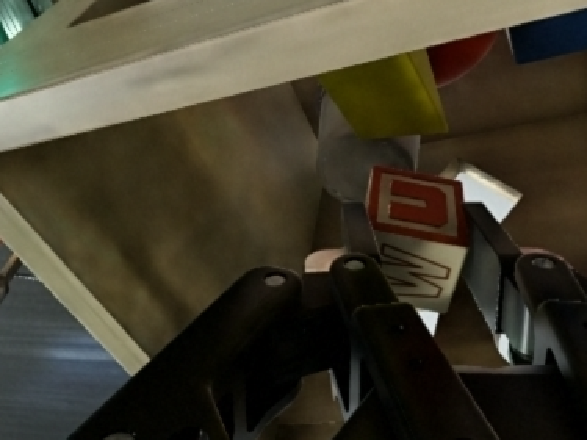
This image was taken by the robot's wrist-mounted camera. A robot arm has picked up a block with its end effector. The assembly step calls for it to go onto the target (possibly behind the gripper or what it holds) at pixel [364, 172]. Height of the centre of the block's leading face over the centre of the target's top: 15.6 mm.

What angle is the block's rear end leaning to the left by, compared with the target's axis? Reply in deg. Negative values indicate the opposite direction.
+1
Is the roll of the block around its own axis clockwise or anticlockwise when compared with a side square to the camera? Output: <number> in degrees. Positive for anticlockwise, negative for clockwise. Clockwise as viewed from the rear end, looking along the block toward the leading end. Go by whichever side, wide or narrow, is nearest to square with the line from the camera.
-10
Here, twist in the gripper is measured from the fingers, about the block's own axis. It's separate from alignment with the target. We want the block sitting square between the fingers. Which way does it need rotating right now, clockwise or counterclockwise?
It needs rotating counterclockwise, by 5°.
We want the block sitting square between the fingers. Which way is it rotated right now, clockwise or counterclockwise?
Right now it's rotated clockwise, by 5°.
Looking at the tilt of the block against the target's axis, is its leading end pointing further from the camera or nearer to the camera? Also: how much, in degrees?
further, 4 degrees
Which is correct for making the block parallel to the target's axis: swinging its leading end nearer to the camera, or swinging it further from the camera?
nearer
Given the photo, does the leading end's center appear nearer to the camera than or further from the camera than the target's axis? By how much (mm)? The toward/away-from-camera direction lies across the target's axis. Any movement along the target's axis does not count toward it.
nearer, 0.7 mm
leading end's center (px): [409, 205]
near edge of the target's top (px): [365, 132]
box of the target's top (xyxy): [315, 133, 415, 208]
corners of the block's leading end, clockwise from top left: [372, 162], [463, 179], [442, 244], [359, 228]
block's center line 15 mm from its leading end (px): [408, 236]
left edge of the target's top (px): [314, 169]
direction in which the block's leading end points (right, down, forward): [0.15, -0.50, 0.85]
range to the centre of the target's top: 20.5 cm
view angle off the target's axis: 42 degrees
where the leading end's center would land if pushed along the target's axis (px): [409, 174]
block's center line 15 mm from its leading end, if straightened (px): [408, 239]
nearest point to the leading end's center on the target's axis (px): [361, 203]
